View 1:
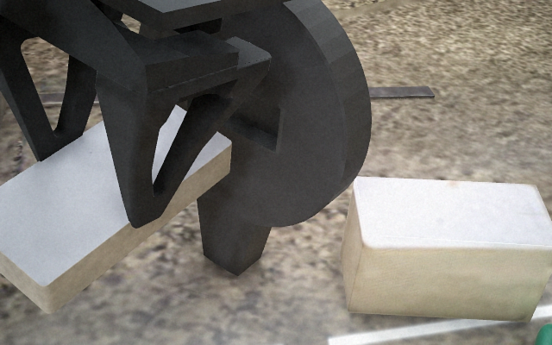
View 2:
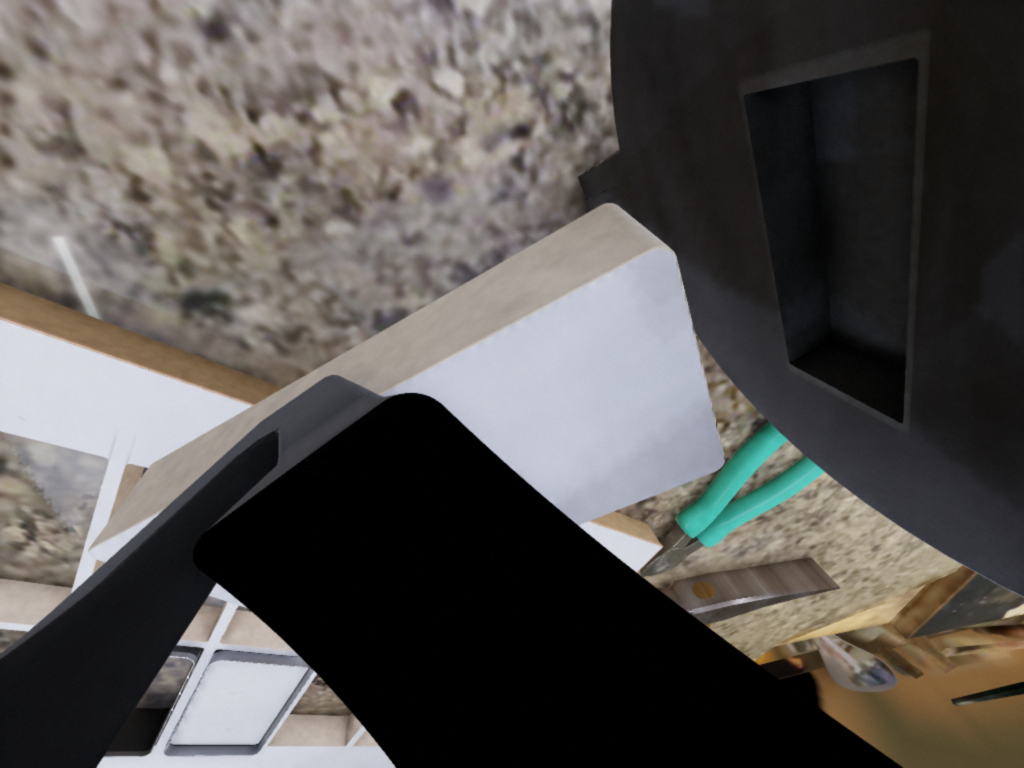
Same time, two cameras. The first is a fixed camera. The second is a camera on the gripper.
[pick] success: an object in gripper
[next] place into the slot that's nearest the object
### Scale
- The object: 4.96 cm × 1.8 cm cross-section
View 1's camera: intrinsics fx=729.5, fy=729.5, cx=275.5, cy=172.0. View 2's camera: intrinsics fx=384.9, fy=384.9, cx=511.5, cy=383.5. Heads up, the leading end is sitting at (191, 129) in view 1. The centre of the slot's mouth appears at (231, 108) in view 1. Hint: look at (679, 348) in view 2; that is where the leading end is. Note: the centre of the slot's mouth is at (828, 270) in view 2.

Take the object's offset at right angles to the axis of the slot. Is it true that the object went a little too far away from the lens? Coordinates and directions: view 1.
Yes
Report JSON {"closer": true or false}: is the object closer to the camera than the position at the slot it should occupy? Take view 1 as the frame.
{"closer": false}
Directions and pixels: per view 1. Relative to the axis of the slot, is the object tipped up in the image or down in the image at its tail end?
down
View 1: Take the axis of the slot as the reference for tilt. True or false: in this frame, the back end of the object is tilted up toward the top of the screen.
False
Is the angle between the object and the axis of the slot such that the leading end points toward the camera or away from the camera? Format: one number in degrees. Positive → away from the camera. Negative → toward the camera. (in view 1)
-7
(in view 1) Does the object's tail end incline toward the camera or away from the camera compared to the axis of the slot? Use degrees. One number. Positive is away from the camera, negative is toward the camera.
7
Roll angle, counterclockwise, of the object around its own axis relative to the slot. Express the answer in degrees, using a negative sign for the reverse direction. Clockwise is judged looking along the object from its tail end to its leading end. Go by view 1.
-7
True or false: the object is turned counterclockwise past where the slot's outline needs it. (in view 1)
False
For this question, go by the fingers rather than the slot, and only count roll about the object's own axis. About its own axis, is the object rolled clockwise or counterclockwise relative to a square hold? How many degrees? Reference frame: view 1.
clockwise, 5°
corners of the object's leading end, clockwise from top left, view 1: (152, 88), (234, 142), (231, 170), (153, 117)
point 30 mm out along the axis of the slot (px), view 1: (188, 132)
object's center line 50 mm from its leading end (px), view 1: (108, 189)
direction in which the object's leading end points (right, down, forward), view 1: [0.62, -0.53, 0.58]
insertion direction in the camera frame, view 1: [0.60, -0.42, 0.68]
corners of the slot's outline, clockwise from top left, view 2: (743, 95), (918, 56), (903, 424), (789, 363)
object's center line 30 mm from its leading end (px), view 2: (521, 423)
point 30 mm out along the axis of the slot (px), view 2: (663, 369)
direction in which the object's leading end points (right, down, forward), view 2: [0.88, -0.43, -0.21]
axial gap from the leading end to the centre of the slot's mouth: 26 mm
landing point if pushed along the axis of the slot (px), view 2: (823, 261)
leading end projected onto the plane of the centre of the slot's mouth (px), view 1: (228, 108)
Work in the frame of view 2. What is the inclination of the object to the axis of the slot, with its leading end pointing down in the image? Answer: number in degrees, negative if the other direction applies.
6
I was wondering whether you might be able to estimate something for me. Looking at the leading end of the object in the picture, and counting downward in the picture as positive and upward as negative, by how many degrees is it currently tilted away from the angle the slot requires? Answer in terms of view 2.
+6°
